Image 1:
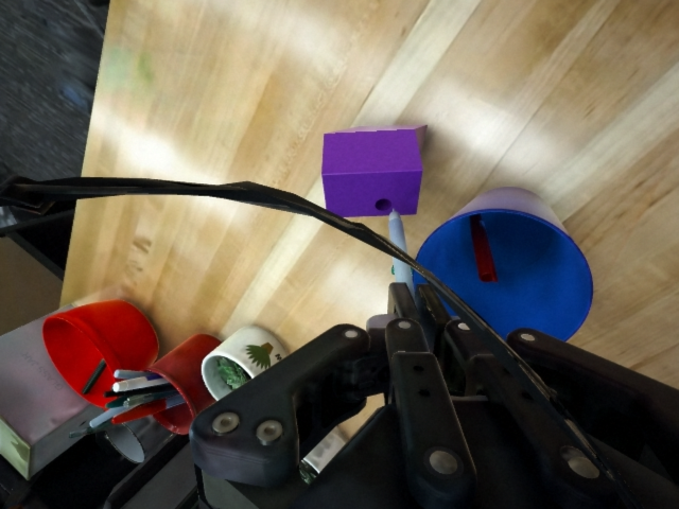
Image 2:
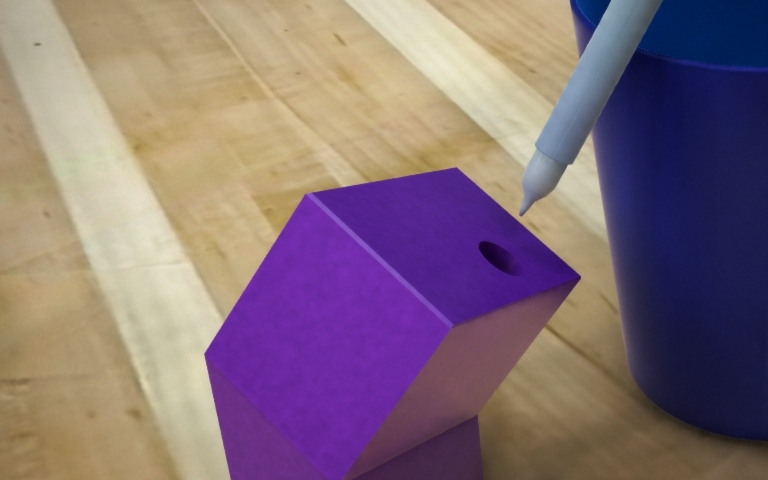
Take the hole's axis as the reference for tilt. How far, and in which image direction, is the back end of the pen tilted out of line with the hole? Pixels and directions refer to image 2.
7° to the left
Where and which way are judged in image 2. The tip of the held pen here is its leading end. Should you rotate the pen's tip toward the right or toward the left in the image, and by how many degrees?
Toward the left, 7°
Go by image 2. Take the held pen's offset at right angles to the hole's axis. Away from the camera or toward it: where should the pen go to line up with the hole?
Toward it
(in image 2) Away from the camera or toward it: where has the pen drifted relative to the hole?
Away from it
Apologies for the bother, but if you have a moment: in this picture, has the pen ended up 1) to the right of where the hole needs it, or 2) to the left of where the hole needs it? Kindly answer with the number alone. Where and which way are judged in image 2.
2
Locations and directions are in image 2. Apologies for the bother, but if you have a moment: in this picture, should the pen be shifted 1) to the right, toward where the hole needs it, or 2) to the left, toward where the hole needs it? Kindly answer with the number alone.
1
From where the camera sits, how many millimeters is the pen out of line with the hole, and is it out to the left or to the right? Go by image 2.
2 mm, to the left
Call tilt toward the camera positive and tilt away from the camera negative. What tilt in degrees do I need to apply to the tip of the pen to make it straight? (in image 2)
-2°
